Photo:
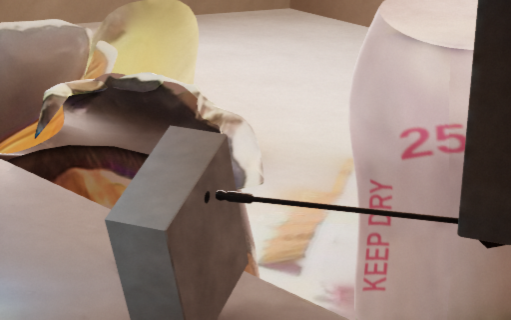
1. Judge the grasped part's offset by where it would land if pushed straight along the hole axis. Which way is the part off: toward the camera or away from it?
Toward the camera, 7 mm.

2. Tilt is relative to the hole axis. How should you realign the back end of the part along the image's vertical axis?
Tilt it down

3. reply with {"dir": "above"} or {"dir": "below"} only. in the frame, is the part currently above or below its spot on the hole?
{"dir": "above"}

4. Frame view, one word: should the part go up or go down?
down
